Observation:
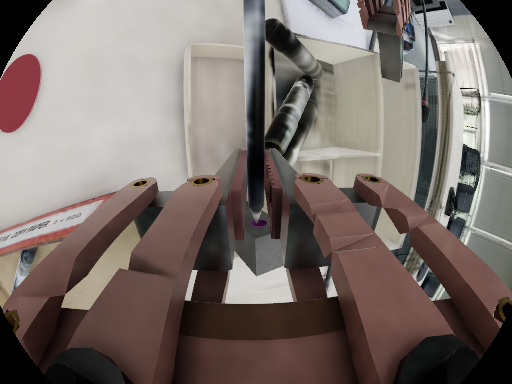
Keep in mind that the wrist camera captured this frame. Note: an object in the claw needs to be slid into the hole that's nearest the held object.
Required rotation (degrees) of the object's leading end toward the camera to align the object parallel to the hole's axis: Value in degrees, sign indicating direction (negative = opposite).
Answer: 22.4

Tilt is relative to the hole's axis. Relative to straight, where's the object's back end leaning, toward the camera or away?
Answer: It's leaning toward the camera.

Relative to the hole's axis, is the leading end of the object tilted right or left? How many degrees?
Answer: left, 0.8°

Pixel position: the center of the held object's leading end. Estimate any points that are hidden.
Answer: (256, 222)

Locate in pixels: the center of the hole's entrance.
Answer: (259, 222)

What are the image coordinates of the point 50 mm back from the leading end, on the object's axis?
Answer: (255, 163)

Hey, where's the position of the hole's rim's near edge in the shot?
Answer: (259, 226)

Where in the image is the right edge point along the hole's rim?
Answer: (266, 222)

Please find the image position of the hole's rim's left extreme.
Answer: (251, 223)

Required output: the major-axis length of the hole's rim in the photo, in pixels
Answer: 16 px

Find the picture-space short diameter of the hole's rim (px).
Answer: 7 px

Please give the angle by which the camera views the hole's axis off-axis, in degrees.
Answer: 64.3°

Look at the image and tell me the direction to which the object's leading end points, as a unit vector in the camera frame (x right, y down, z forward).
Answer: [0.01, 0.78, 0.63]

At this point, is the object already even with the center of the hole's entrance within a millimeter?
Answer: yes

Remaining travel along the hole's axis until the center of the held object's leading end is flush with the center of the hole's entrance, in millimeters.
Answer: 0.3 mm

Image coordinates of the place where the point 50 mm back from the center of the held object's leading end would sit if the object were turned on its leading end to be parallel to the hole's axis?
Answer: (254, 153)

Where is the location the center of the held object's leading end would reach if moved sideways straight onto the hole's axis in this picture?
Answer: (259, 222)
